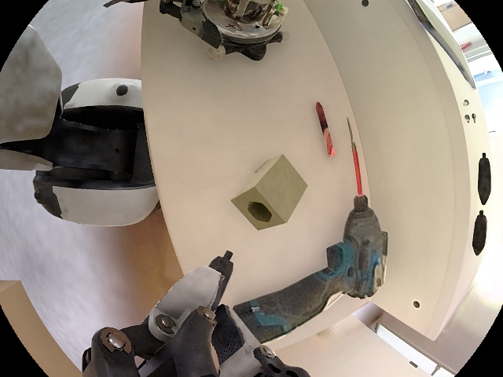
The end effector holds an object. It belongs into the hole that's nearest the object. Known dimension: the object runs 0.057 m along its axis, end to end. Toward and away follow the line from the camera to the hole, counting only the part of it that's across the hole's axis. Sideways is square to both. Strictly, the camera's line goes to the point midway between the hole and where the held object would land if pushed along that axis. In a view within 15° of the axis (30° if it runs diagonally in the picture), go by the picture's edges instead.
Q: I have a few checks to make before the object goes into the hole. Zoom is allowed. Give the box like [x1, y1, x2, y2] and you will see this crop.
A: [200, 180, 300, 280]
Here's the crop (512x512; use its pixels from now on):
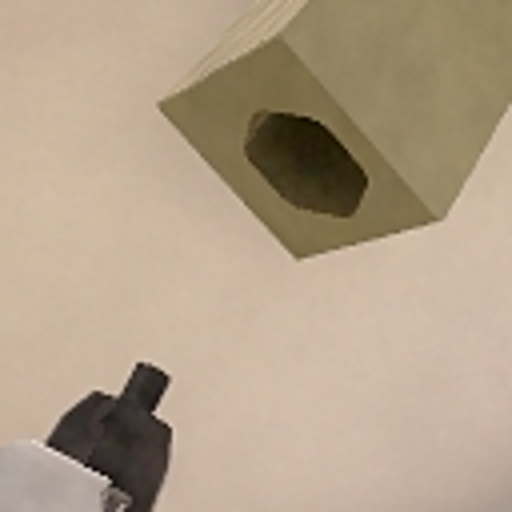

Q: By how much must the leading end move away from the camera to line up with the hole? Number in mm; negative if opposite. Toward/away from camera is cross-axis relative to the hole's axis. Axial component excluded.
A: -11

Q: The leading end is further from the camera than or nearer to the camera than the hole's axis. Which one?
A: Further
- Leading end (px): (154, 372)
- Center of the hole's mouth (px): (303, 165)
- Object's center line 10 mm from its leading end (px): (121, 435)
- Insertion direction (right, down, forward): [0.52, -0.58, 0.62]
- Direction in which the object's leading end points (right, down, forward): [0.38, -0.68, 0.62]
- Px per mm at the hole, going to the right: 6.9
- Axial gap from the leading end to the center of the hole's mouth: 35 mm
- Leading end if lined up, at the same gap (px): (165, 346)
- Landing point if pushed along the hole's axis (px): (285, 200)
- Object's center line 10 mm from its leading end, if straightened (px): (111, 428)
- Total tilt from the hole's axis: 10°
